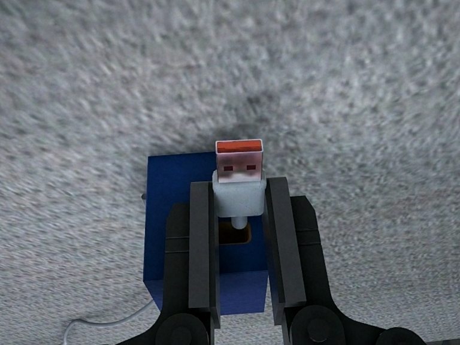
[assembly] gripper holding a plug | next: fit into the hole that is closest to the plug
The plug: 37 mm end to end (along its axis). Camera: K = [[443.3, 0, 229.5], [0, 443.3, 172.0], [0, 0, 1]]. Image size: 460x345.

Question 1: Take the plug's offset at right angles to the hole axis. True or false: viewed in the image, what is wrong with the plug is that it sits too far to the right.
True
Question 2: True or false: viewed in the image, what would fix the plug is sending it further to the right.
False
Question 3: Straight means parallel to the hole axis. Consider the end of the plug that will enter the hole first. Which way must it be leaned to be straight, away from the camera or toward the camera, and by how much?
Away from the camera, 5°
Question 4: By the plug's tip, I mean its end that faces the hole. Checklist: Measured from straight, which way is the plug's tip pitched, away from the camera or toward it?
The tip is pitched 5° toward the camera.
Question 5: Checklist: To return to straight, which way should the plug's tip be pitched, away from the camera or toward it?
The tip should be pitched 5° away from the camera.
